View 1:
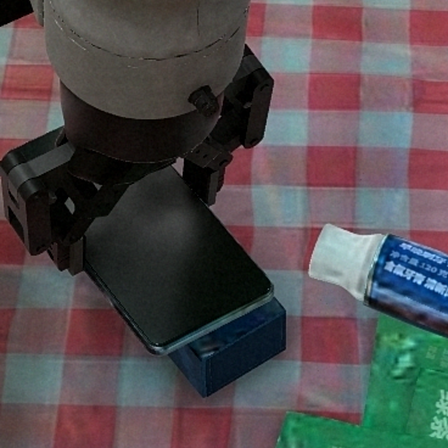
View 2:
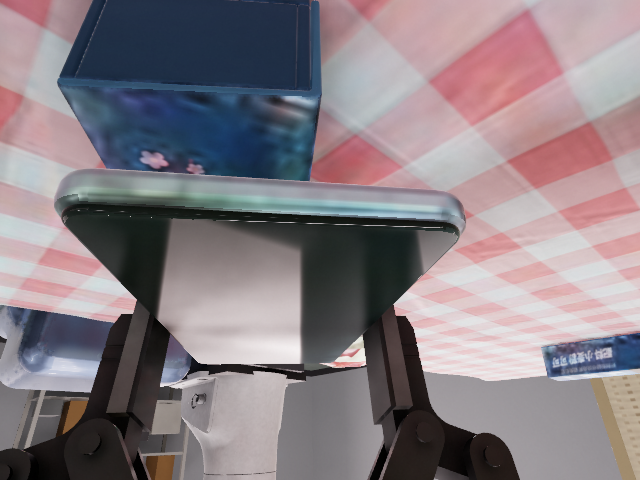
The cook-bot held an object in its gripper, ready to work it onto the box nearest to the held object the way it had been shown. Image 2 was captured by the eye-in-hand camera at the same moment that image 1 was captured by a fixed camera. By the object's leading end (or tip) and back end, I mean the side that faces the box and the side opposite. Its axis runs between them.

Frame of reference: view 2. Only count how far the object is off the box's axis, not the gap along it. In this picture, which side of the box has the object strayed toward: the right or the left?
It has strayed toward the right.

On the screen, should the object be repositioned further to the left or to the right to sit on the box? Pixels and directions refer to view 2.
It should be repositioned further to the left.

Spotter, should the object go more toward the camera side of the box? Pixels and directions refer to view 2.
No

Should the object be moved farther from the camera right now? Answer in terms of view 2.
Yes

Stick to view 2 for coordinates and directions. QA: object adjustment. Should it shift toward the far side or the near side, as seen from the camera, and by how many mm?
Far side, 4.5 mm
